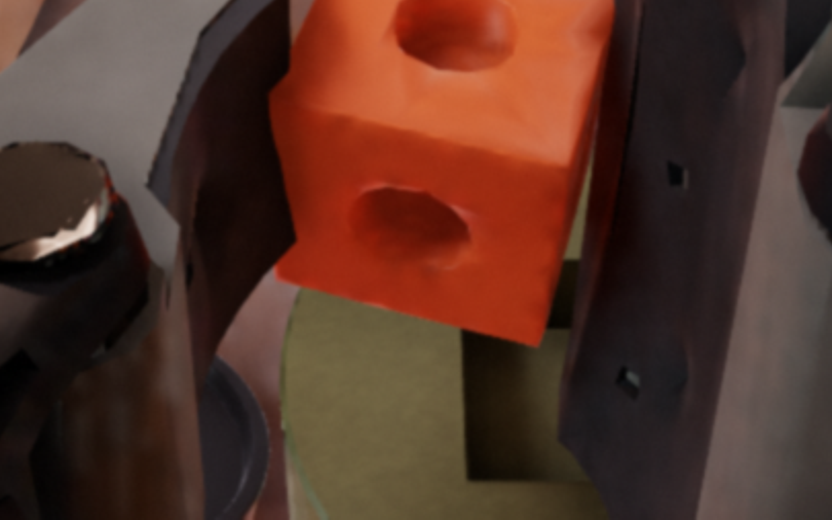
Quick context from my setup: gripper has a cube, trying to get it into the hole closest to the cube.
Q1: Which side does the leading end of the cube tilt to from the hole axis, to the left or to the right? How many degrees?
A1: 1° left
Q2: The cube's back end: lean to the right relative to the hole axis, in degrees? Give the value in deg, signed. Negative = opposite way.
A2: 1
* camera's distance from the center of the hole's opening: 14.7 cm
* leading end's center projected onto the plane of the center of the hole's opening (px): (430, 419)
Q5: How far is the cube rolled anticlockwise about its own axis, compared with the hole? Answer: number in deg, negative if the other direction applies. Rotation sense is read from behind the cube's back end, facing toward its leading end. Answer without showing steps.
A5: -16
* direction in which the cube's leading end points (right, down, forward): [-0.06, 0.71, 0.70]
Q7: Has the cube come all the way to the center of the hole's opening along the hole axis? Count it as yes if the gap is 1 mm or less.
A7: no
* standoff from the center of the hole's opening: 29.9 mm
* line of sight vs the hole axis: 33°
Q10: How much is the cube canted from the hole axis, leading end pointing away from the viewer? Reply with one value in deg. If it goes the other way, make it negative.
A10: -1
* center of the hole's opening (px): (589, 364)
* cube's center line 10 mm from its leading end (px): (448, 123)
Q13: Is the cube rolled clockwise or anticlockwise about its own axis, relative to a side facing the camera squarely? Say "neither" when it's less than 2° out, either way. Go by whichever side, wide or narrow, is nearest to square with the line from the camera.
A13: clockwise
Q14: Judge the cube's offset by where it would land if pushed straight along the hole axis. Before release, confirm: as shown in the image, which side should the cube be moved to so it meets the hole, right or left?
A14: Right
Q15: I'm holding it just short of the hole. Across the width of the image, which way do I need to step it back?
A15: To the right.
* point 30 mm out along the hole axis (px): (626, 153)
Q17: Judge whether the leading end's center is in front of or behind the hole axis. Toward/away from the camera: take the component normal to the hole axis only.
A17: in front
